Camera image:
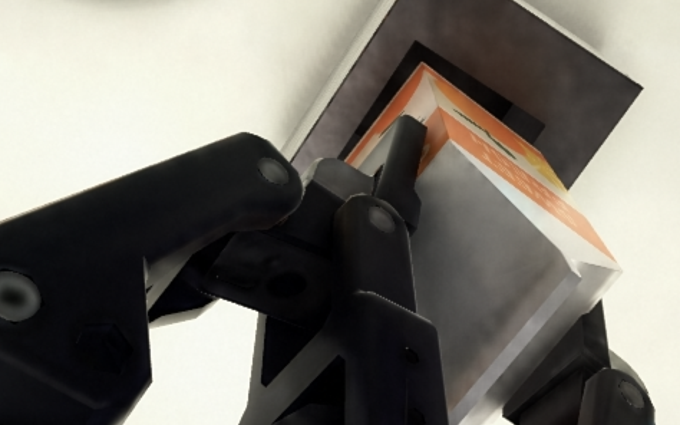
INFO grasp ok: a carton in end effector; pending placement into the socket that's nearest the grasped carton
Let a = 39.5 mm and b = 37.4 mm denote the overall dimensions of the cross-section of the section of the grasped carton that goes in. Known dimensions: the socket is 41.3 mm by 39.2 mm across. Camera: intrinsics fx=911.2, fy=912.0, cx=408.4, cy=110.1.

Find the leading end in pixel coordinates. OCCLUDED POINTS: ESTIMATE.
[437, 163]
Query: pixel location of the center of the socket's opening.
[439, 144]
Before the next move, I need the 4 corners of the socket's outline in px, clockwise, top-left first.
[415, 39], [547, 125], [462, 243], [332, 163]
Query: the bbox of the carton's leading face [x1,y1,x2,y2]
[332, 61, 541, 260]
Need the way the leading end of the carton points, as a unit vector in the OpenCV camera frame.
[-0.06, -0.22, 0.97]
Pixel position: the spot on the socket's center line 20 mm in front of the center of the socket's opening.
[445, 168]
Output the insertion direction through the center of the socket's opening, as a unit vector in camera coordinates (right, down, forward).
[-0.03, -0.26, 0.97]
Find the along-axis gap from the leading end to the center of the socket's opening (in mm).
4.5
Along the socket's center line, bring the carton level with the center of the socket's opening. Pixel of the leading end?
[436, 157]
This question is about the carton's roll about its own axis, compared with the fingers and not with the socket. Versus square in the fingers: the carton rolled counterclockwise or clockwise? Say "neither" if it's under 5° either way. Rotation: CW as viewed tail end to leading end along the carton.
neither
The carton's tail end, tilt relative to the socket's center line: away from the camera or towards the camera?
Towards
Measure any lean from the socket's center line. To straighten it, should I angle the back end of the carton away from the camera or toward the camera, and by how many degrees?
Away from the camera, 2 degrees
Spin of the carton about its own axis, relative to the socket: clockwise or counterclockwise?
Clockwise
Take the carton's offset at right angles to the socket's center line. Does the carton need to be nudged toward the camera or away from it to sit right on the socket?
Toward it
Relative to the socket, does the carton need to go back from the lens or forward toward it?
Forward toward the lens, 3.4 mm.
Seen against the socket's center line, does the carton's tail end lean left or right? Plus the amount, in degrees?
2° right
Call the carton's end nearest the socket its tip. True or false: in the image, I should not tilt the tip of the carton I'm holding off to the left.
True
